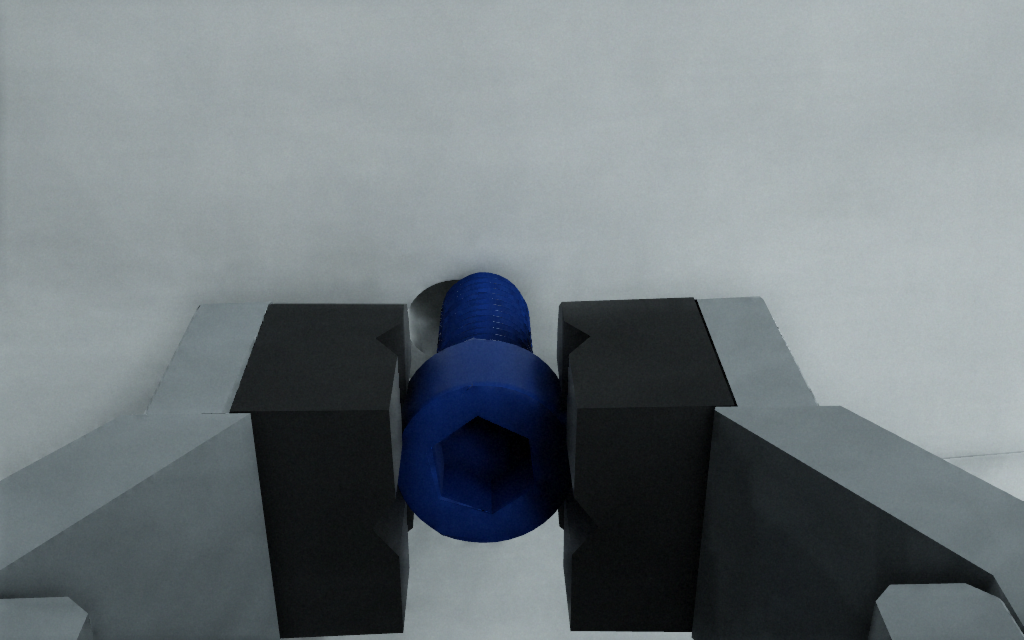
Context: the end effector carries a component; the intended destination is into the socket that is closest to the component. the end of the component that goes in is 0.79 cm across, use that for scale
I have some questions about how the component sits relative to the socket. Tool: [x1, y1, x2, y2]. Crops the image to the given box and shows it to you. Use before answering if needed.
[290, 170, 750, 630]
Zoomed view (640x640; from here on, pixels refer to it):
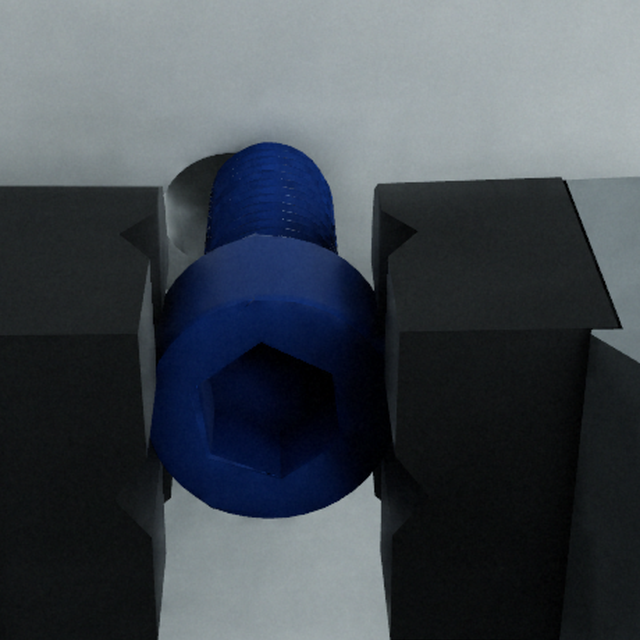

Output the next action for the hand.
Swing the component's tail end 4° right and 13° away from the camera, pivoting on its leading end. Shift the component 2.8 mm left and 1.3 mm away from the camera. Then push it straight in.

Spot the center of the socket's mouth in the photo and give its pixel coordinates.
(229, 211)

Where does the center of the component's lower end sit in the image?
(271, 199)

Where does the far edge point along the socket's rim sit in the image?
(239, 263)

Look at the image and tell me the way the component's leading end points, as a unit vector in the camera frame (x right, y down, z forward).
[-0.02, -0.38, 0.93]

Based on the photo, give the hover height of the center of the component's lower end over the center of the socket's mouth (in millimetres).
1.4

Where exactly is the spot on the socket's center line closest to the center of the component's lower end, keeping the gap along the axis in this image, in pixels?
(231, 223)

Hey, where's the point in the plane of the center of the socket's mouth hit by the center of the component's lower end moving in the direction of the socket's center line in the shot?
(268, 188)

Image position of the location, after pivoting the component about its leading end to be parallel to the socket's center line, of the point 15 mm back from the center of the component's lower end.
(299, 347)
